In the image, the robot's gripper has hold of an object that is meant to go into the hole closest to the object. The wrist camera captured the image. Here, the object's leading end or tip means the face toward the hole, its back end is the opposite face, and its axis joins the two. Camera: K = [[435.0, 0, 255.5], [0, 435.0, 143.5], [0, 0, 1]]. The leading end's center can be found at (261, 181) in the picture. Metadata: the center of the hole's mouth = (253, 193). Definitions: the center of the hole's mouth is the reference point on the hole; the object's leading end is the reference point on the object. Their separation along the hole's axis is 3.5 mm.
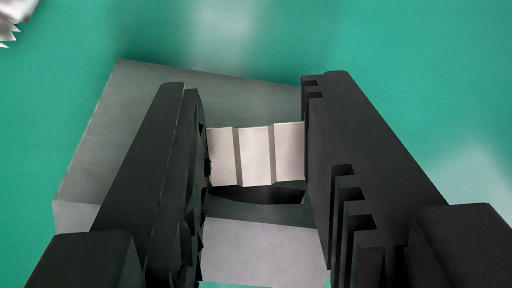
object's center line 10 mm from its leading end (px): (257, 124)
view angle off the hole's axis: 45°
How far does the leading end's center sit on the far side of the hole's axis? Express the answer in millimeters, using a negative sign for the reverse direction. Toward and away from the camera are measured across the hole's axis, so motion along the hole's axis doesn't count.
-0.2
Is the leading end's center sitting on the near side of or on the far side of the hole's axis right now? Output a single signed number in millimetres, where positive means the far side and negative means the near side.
-0.2
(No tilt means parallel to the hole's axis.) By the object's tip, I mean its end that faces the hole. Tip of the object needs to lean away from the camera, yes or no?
Yes
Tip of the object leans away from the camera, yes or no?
No
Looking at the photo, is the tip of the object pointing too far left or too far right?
It's pointing too far right.
